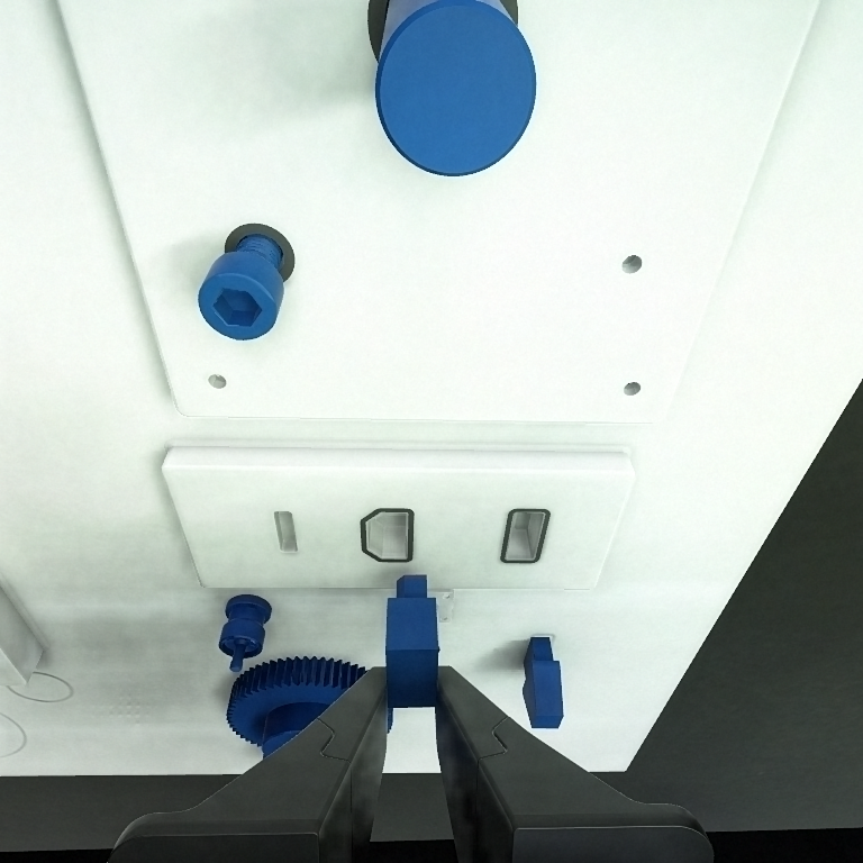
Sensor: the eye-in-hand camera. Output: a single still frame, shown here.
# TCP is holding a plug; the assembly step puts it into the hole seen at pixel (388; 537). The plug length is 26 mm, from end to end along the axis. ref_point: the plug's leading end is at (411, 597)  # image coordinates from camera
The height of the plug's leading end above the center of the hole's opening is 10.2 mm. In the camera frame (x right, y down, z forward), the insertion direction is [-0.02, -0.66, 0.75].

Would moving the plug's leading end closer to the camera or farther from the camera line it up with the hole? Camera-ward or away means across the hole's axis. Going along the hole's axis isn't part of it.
Closer

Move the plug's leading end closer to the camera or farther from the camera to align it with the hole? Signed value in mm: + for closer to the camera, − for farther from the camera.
12.9

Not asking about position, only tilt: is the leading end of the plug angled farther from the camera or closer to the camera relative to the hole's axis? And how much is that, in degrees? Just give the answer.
10° farther

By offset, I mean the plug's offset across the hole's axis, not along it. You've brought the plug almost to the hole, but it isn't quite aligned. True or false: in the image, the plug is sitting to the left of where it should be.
False

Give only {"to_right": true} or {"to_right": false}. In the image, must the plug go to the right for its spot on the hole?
{"to_right": false}

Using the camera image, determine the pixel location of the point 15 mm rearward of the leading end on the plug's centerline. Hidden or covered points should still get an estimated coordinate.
(411, 641)

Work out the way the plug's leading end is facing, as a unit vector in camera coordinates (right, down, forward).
[-0.03, -0.52, 0.85]

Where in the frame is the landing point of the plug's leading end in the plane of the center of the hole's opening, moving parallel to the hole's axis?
(411, 566)
